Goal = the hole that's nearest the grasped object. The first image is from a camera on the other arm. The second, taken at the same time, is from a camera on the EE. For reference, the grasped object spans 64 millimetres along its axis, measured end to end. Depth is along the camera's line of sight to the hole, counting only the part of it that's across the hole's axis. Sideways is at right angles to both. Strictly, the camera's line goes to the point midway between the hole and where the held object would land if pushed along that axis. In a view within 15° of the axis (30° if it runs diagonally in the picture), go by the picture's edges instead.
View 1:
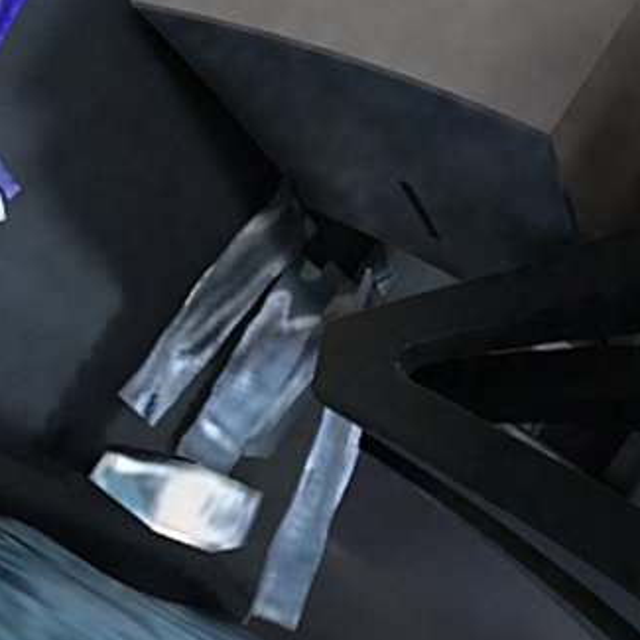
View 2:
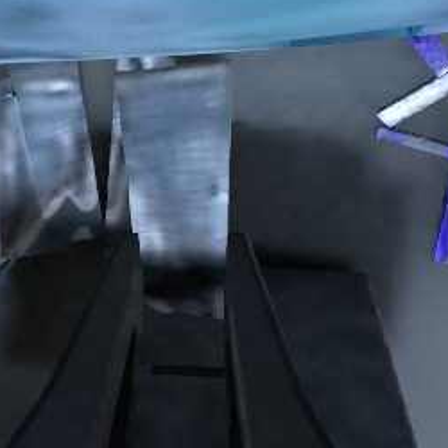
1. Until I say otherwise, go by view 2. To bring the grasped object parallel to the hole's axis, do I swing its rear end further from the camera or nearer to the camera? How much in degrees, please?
further, 16°
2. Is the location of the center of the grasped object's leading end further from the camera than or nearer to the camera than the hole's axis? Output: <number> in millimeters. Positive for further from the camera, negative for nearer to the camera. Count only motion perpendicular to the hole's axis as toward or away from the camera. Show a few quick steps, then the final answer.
View 2: leading end at [183, 315], hole at [192, 371]
View 1: leading end at [383, 293], hole at [421, 211]
Let g be the gap along the axis, d the offset away from view 2's camera, and s the offset to the right in view 2
s ≈ -1.5 mm
In view 2 it looks 10.2 mm out along the axis: 0.66 g + 0.75 d + 0.01 s = 10.2
In view 1 it looks 16.5 mm out along the axis: 0.93 g + 0.21 d - 0.29 s = 16.5
Solving: g = 17.7 mm, d = -2.0 mm
Final answer: -2.0
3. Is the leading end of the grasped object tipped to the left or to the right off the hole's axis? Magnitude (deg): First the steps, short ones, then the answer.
Leading end at [183, 315]
50 mm back along its center line: [175, 136]
If it were straight, that would be at [177, 84]
The difference has a component of 3.0 px to the left
At about 6.49 px/mm, that's 3.0 / 6.49 = 0.5 mm
Its rear end leans asin(0.5 / 50) = 1° that way, so its leading end points to the right
Final answer: right, 1°
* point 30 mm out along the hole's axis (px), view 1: [335, 338]
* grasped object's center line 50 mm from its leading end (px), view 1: [299, 552]
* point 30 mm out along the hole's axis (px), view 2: [190, 259]
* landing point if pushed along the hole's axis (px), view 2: [185, 378]
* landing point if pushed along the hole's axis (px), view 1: [433, 220]
